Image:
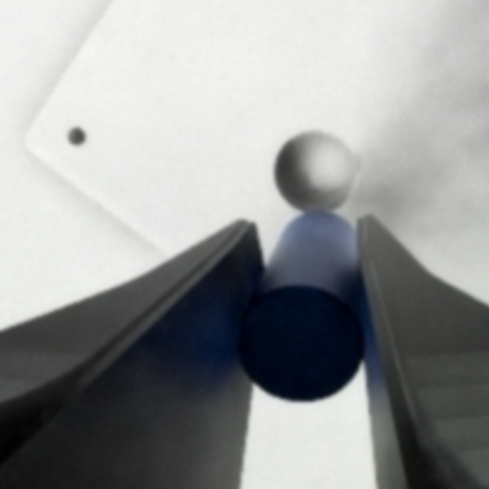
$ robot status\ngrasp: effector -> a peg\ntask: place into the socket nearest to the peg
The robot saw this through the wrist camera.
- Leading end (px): (319, 251)
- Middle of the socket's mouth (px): (316, 172)
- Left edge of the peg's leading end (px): (276, 251)
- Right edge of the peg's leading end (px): (362, 252)
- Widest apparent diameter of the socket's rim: 84 px
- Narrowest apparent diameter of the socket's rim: 82 px
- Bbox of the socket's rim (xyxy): [275, 130, 358, 213]
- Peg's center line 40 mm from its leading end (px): (304, 322)
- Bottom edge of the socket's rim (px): (316, 213)
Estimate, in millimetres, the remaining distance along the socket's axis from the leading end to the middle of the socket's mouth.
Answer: Can't tell exactly from nearly end-on: about 11 to 27 mm. A look from the side would settle it.
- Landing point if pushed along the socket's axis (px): (318, 234)
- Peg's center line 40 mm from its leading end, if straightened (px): (322, 328)
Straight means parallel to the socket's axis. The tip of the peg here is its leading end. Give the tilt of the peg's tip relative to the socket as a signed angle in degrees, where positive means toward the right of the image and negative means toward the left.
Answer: +3°
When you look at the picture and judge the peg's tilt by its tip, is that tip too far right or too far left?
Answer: The tip is too far right.
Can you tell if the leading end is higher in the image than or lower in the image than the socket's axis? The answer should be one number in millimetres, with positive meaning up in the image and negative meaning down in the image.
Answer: -13
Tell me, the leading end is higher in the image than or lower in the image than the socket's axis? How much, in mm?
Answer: Lower, 13 mm
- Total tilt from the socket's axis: 4 degrees
